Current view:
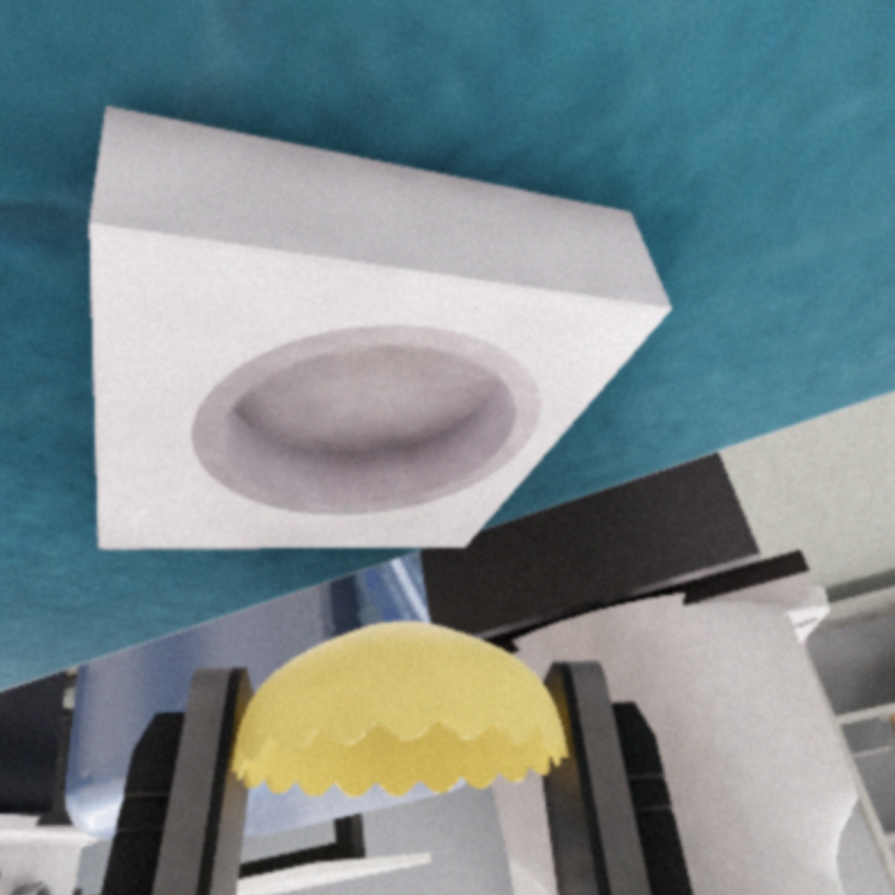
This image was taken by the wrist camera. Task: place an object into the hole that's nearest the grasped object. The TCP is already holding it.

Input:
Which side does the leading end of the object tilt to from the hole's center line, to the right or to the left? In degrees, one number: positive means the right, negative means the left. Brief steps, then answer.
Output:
Leading end at [398, 637]
20 mm back along its center line: [402, 774]
If it were straight, that would be at [415, 773]
The difference has a component of 13.8 px to the left
At about 6.91 px/mm, that's 13.8 / 6.91 = 2.0 mm
Its rear end leans asin(2.0 / 20) = 6° that way, so its leading end points to the right
So: 6

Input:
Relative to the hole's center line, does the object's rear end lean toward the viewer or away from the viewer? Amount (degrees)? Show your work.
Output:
If it were straight, the object would be seen about 74° from end-on
It's seen about 72° from end-on
Its rear end leans 74 - 72 = 2° toward the viewer, so its leading end points away from the viewer
So: 2 degrees toward

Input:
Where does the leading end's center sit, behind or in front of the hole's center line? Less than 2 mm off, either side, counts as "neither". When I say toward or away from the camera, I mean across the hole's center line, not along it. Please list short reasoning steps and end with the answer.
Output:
Leading end at [398, 637], hole at [373, 437]
Gap along the axis ≈ 30.5 mm
Pushed straight in, it lands at [377, 472]
Its miss has a component of 35.1 px away from the viewer
Scale that way ≈ 2.86 px/mm
Offset = 35.1 / 2.86 = 12.3 mm
So: Behind

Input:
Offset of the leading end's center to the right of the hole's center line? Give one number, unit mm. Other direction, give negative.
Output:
0.0
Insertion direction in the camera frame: [-0.16, -0.83, 0.53]
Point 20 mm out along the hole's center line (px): [387, 547]
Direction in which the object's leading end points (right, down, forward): [-0.06, -0.83, 0.56]
